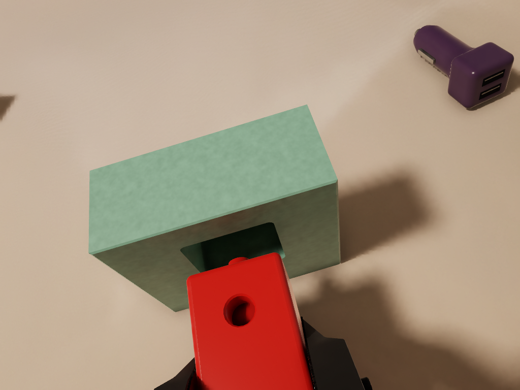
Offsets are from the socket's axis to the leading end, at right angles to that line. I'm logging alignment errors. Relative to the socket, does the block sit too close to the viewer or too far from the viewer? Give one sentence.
It sits too close to the viewer.
